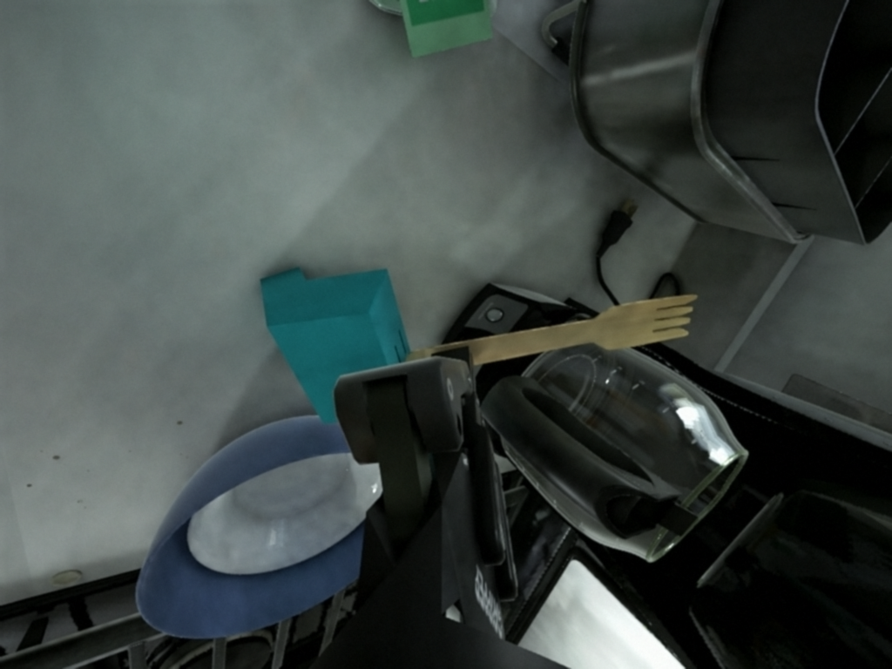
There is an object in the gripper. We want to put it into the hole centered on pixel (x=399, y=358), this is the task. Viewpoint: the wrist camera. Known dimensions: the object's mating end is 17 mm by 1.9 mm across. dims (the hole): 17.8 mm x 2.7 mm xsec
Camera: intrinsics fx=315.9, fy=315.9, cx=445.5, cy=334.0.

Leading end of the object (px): [405, 365]
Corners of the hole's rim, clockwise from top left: [395, 344], [402, 368], [402, 371], [394, 347]
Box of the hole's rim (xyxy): [394, 344, 402, 371]
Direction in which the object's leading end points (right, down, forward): [-0.98, 0.18, 0.04]
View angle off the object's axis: 80°
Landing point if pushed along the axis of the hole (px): [402, 365]
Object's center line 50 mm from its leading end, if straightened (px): [492, 355]
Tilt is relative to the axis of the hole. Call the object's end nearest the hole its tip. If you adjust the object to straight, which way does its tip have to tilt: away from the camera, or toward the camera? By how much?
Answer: Away from the camera, 3 degrees
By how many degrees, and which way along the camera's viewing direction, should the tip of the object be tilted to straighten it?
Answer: 3° away from the camera
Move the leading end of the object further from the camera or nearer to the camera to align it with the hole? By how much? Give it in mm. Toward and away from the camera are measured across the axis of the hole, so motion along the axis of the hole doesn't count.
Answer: Nearer, 5.4 mm
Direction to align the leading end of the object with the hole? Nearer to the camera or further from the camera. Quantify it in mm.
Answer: Nearer, 5.4 mm
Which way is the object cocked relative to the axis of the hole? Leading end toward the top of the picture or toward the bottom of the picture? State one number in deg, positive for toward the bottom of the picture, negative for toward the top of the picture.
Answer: 3
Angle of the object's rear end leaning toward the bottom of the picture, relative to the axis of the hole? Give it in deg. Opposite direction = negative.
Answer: -3
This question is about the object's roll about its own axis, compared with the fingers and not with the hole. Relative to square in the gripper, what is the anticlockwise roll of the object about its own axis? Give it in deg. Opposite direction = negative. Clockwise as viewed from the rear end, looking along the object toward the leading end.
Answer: -2
